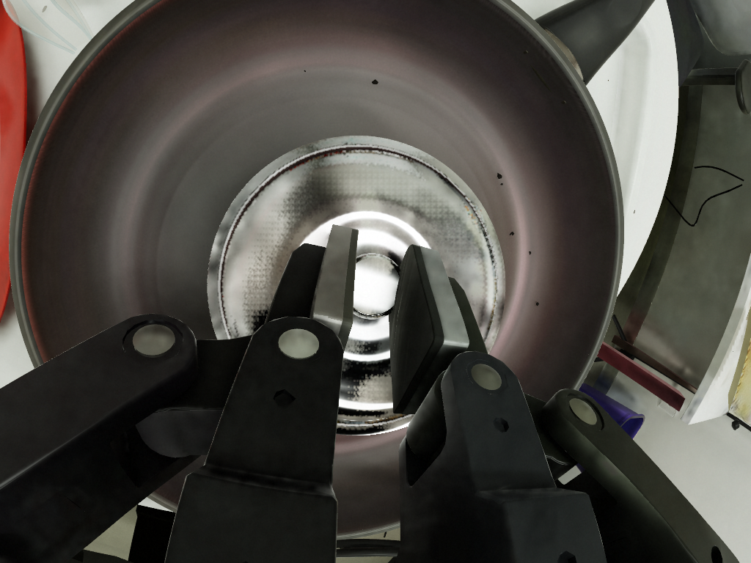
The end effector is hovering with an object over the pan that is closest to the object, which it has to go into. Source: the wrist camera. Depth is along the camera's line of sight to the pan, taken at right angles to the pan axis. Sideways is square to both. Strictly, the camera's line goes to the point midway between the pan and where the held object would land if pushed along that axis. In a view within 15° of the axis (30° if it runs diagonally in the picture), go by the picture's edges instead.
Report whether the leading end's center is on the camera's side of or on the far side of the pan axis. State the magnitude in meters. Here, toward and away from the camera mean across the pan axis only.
Camera's side, 0.0236 m
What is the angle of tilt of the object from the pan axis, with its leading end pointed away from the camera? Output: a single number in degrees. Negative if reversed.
+19
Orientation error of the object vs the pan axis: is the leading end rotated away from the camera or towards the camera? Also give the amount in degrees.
Away, 19 degrees
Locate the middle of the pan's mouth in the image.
[359, 333]
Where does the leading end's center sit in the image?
[363, 285]
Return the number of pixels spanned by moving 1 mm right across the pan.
2.6
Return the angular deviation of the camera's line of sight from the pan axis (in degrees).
29 degrees
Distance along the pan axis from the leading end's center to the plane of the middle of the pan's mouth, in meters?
0.0171 m
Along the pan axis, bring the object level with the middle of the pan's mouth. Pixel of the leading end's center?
[353, 270]
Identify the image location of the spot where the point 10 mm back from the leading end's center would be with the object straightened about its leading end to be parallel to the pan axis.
[371, 297]
